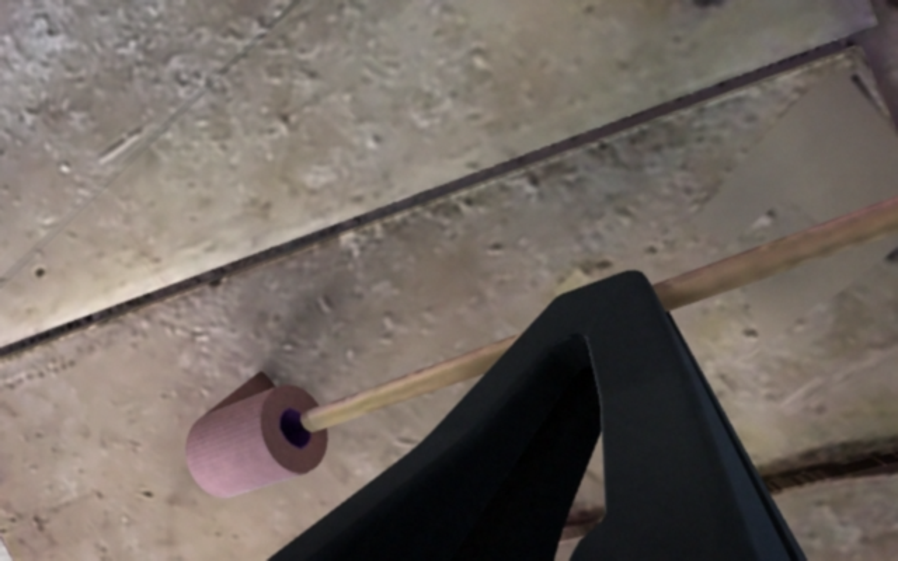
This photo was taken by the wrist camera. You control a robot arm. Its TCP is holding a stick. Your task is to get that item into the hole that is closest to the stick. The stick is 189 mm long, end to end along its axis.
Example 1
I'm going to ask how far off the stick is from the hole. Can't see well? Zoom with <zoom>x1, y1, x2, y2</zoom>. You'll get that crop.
<zoom>210, 310, 430, 530</zoom>
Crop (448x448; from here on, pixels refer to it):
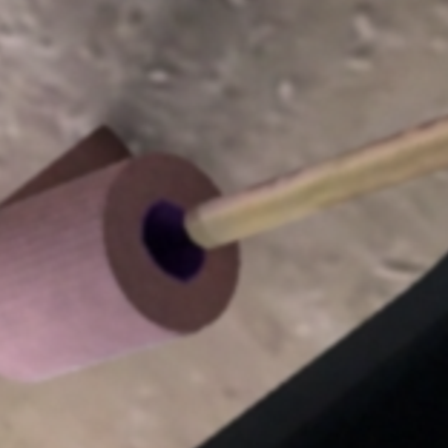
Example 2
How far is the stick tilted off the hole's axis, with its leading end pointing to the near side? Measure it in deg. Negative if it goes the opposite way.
0
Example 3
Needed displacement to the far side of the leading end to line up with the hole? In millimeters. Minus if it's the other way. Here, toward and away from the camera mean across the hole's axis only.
-3
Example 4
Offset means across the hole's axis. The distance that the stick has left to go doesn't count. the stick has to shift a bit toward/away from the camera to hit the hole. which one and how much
toward, 3 mm
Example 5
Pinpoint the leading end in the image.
[201, 227]
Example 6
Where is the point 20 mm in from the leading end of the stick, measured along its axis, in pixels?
[368, 169]
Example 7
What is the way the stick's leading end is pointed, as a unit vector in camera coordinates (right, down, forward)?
[-0.78, 0.33, 0.53]
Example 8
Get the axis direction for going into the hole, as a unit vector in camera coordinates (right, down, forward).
[-0.78, 0.33, 0.53]
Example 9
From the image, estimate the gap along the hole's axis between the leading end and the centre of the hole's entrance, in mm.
1 mm
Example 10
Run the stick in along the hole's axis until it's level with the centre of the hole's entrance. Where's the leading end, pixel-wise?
[192, 230]
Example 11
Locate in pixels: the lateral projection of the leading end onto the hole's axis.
[182, 237]
